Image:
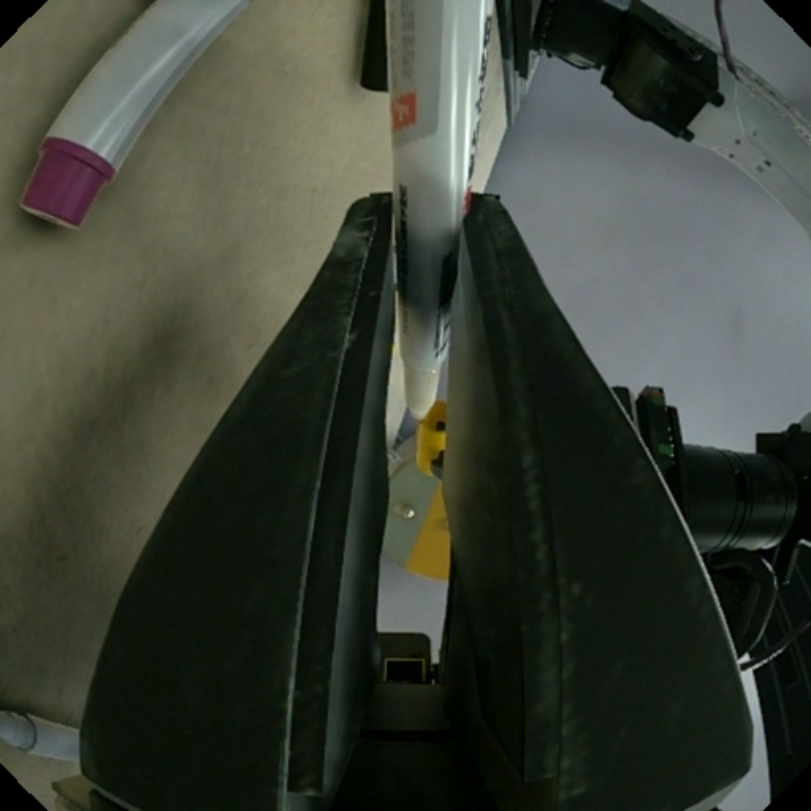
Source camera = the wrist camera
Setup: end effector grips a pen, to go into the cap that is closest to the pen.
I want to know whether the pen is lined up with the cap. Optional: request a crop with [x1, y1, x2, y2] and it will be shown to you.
[330, 320, 490, 480]
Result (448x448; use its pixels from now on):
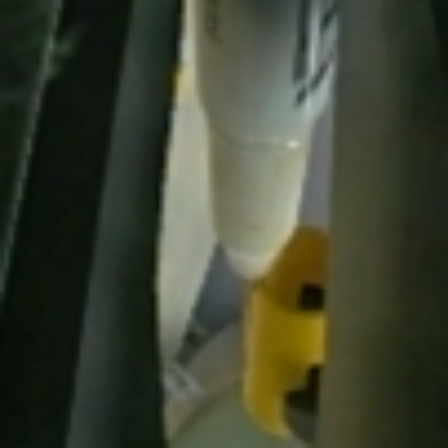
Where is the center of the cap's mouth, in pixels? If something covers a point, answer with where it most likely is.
(309, 270)
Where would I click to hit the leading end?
(249, 278)
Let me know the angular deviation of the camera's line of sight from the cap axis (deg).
25.7
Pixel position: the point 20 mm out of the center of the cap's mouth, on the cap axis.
(325, 172)
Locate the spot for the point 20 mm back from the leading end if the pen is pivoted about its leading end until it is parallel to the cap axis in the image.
(253, 180)
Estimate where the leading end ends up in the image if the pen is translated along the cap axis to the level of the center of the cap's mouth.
(249, 281)
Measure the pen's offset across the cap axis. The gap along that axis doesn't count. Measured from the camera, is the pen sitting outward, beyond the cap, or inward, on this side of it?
Inward
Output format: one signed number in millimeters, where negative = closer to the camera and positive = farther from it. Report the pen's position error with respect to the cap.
-2.0
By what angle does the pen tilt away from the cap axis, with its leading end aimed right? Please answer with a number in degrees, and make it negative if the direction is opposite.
-0.5
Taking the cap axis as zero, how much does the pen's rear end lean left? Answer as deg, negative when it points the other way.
-0.5
